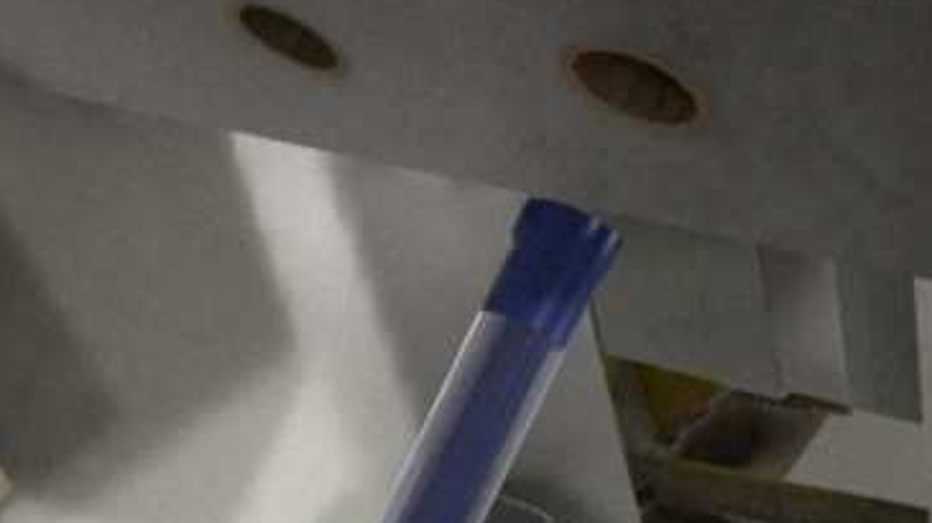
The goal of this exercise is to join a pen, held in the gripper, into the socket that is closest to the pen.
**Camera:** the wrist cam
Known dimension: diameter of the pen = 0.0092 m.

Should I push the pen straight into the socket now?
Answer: Not yet. Swing the pen's rear end 4.4° to the near side, pivoting on its leading end. Move the pen 4.7 mm to the near side. Then guide it straight in.
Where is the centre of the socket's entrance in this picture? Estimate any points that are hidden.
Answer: [634, 88]
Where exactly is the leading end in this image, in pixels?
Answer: [575, 222]
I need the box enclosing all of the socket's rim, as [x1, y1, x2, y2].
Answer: [573, 50, 696, 124]
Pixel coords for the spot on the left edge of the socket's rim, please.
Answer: [573, 61]
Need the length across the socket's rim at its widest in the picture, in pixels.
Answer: 133
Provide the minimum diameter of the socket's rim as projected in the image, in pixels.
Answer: 54
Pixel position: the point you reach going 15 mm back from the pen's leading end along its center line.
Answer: [495, 386]
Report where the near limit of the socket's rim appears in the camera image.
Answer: [647, 62]
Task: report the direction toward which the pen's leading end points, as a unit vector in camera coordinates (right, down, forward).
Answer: [0.43, -0.90, -0.01]
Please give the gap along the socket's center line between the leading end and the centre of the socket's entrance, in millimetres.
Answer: 10.4
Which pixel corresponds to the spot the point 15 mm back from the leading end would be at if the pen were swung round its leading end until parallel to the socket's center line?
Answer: [497, 384]
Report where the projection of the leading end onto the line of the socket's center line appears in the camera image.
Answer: [579, 203]
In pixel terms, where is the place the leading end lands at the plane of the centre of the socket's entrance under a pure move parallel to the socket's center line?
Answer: [628, 111]
